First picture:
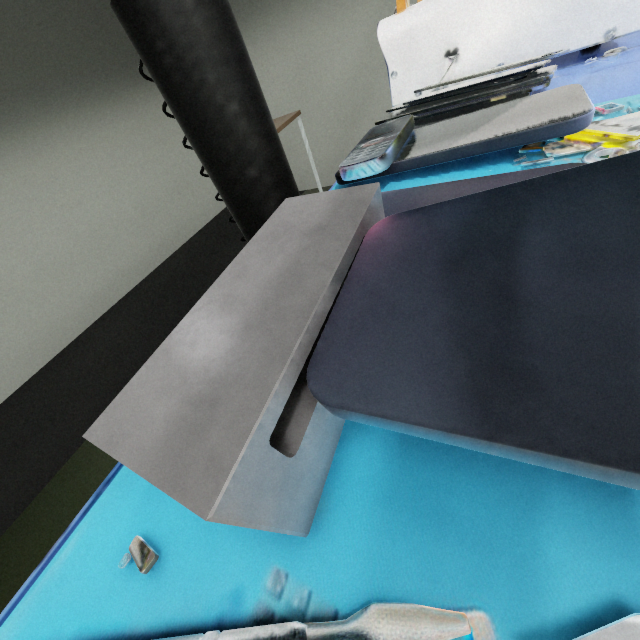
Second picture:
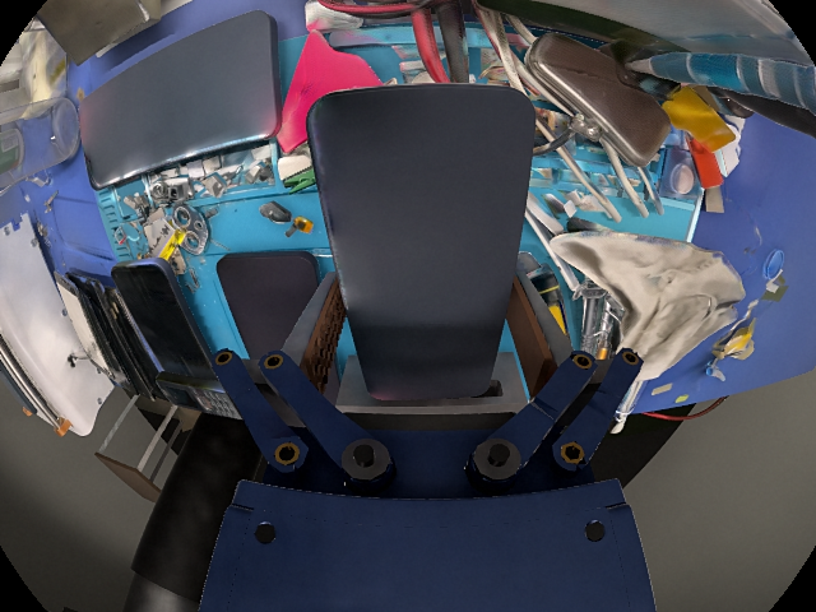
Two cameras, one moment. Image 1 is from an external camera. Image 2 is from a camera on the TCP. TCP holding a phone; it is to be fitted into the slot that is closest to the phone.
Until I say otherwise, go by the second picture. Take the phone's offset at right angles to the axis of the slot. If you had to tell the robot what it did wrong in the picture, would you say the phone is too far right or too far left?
I'd say it's too far left.
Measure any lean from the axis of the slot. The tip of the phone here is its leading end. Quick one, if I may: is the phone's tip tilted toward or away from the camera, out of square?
Away
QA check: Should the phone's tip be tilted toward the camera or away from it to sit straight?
The tip should be tilted 9° toward the camera.
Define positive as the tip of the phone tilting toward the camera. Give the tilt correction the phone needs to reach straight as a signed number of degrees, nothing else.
9
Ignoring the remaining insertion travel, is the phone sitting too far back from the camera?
No.
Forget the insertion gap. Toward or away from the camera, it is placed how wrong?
Too much toward the camera
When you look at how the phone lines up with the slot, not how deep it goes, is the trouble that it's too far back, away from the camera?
No
